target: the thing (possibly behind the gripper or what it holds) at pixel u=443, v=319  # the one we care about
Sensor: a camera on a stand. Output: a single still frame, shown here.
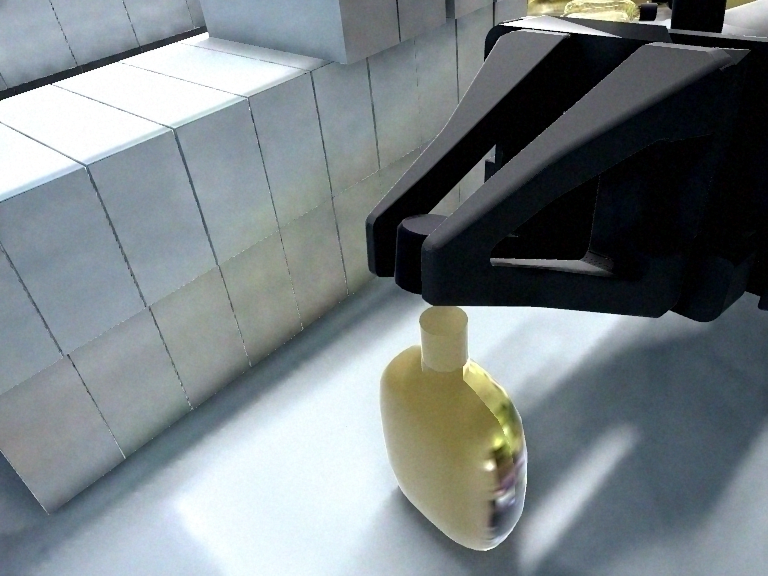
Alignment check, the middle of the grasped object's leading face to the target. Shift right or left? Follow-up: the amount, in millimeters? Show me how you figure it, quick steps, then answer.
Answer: Leading end at (427, 282), target at (443, 319)
Gap along the axis ≈ 10.7 mm
Pushed straight on, it lands at (429, 318)
Its miss has a component of 13.3 px left
Scale that way ≈ 4.24 px/mm
Offset = 13.3 / 4.24 = 3.1 mm
So: Right, 3.1 mm
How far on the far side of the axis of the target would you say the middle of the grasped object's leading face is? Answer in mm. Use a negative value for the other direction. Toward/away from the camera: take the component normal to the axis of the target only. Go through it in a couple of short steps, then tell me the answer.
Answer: Leading end at (427, 282), target at (443, 319)
Gap along the axis ≈ 10.7 mm
Pushed straight on, it lands at (429, 318)
Its miss has a component of 2.5 px away from the camera
Scale that way ≈ 2.75 px/mm
Offset = 2.5 / 2.75 = 0.9 mm
So: 0.9
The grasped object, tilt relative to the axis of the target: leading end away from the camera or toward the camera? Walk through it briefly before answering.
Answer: Leading end at (427, 282)
10 mm back along its center line: (430, 241)
If it were straight, that would be at (424, 245)
The difference has a component of 4.7 px away from the camera
At about 2.54 px/mm, that's 4.7 / 2.54 = 1.9 mm
Its top leans asin(1.9 / 10) = 11° that way, so its leading end points toward the camera
So: Toward
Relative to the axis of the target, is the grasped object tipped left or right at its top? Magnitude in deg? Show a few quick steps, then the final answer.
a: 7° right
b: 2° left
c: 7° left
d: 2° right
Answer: Leading end at (427, 282)
10 mm back along its center line: (430, 241)
If it were straight, that would be at (424, 245)
The difference has a component of 6.2 px right
At about 4.6 px/mm, that's 6.2 / 4.6 = 1.3 mm
Its top leans asin(1.3 / 10) = 7° that way, so its leading end points left
So: a
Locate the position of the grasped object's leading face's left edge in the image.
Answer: (394, 280)
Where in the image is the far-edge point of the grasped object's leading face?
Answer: (426, 268)
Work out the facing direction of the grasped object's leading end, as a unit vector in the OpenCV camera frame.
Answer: [-0.04, 0.89, 0.45]
